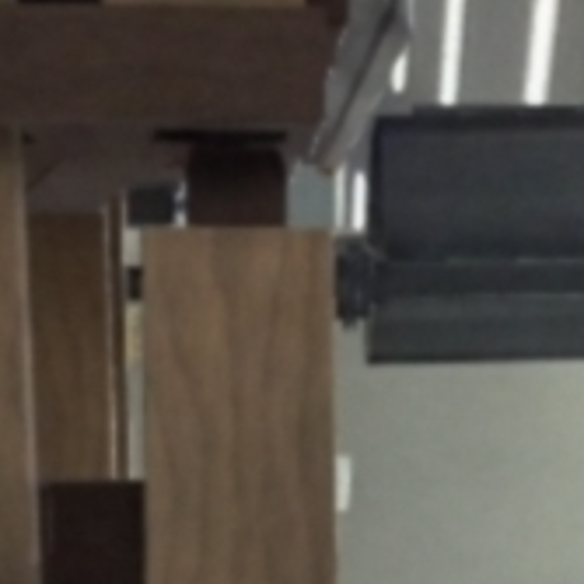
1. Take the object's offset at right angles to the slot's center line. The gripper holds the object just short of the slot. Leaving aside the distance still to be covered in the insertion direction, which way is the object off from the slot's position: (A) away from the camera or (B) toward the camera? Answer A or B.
A
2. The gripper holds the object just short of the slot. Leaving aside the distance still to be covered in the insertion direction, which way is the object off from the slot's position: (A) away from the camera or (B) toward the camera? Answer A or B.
A
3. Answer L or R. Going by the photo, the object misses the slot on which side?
R
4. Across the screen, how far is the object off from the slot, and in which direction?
2.0 mm to the right
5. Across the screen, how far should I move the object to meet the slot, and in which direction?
2.0 mm to the left
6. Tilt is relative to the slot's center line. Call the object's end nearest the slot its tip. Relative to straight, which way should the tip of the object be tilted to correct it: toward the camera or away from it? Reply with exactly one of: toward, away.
toward
